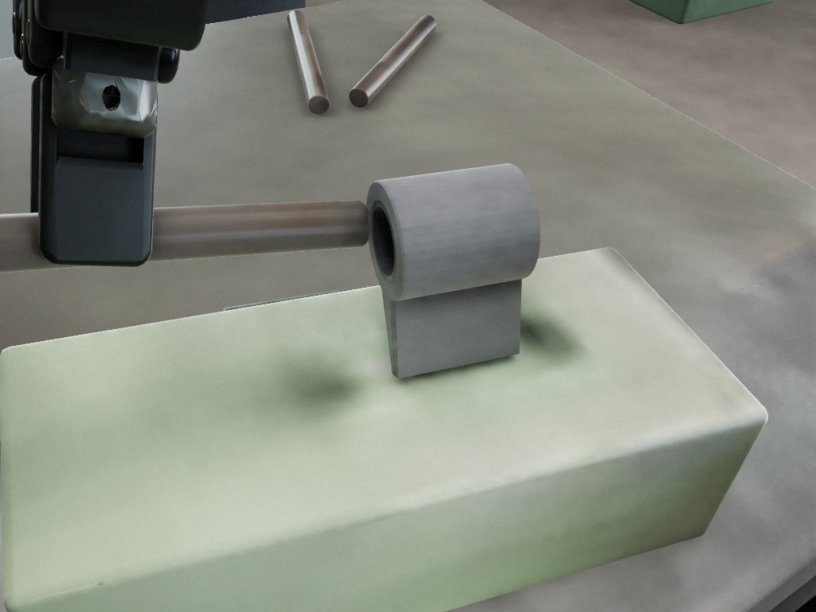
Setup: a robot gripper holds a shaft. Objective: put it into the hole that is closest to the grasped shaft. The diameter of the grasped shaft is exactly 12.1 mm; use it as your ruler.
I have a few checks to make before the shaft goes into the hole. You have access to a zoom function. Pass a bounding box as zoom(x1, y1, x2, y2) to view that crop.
zoom(190, 60, 420, 290)
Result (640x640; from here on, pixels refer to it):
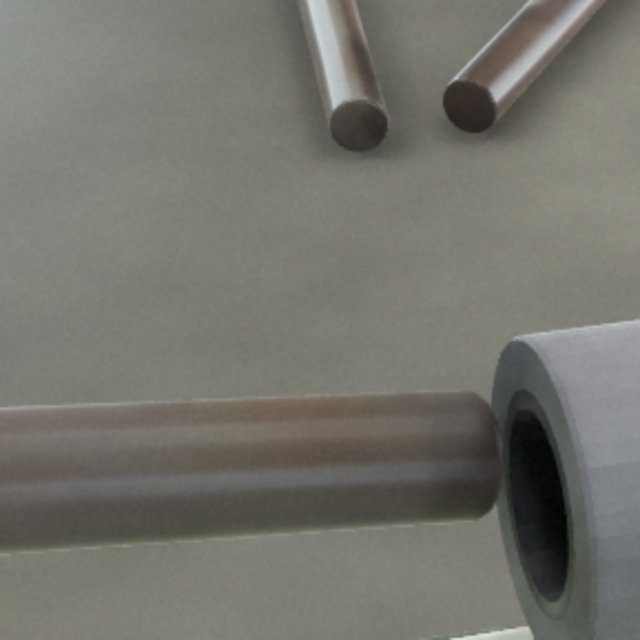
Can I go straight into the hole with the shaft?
Not yet. Swing the shaft's tail end 4° toward the bottom of the picture and 11° to the far side, pivoting on its leading end. Shift the shaft 5 mm toward the bottom of the picture and 6 mm to the near side. Then push it straight in.
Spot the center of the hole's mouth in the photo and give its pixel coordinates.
(537, 505)
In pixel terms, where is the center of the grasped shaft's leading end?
(479, 455)
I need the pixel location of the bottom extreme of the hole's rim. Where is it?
(552, 603)
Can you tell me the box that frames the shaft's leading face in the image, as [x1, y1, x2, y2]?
[452, 388, 507, 520]
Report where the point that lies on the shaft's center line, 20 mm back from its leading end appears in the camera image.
(273, 466)
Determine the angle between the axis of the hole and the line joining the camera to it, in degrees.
75
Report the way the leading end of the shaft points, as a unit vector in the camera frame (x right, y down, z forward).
[0.88, -0.10, 0.46]
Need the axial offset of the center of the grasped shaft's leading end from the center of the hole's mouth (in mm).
3
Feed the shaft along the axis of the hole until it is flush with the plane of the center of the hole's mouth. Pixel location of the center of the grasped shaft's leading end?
(512, 450)
